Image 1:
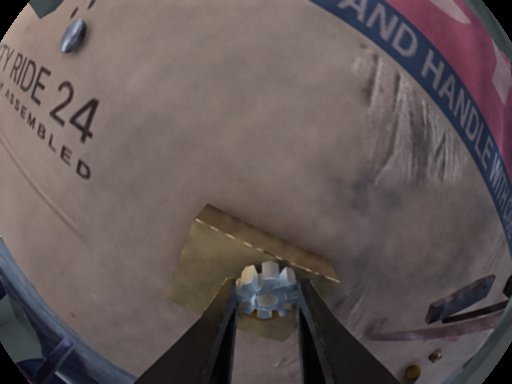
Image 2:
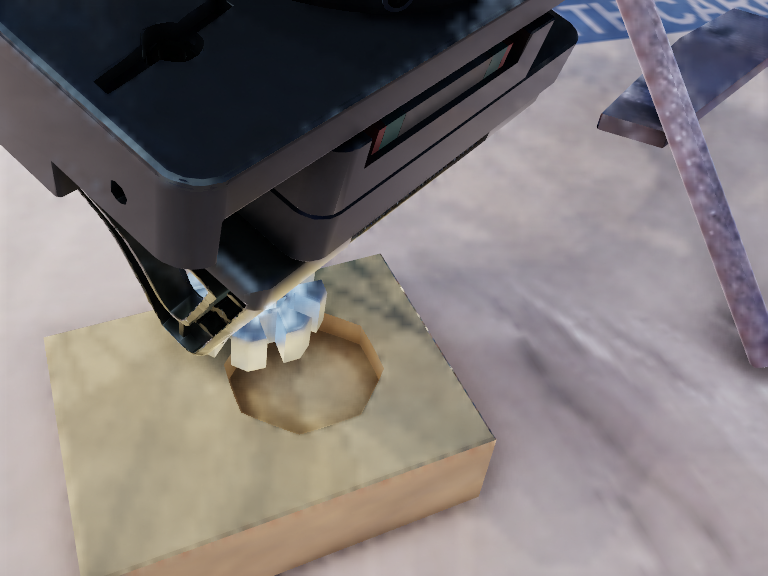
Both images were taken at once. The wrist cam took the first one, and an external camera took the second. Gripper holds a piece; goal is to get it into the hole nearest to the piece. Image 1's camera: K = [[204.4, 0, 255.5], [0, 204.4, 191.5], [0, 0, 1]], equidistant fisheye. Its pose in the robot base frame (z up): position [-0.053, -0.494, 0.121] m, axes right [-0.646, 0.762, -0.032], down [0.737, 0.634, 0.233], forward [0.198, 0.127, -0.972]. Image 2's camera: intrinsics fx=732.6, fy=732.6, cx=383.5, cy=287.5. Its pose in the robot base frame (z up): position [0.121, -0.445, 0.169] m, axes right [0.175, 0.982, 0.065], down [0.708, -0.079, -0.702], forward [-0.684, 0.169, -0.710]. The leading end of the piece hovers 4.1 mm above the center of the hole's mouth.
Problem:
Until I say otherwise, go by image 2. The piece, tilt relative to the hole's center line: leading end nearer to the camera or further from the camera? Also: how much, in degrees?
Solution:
Further, 5°
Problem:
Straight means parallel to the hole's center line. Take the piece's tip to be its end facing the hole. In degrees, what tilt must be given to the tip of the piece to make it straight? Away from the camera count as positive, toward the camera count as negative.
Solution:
-5°
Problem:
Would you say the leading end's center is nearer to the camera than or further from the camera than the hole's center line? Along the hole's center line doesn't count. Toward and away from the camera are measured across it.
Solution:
Further
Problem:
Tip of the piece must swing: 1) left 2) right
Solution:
2
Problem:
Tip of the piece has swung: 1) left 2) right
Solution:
1
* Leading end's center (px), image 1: [267, 283]
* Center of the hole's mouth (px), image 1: [264, 301]
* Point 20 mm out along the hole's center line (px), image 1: [265, 326]
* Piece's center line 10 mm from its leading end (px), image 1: [267, 298]
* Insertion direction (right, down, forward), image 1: [0.03, -0.23, 0.97]
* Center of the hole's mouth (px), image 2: [304, 366]
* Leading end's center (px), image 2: [255, 316]
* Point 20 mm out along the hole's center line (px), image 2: [303, 309]
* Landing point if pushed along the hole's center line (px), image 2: [256, 327]
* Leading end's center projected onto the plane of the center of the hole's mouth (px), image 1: [266, 279]
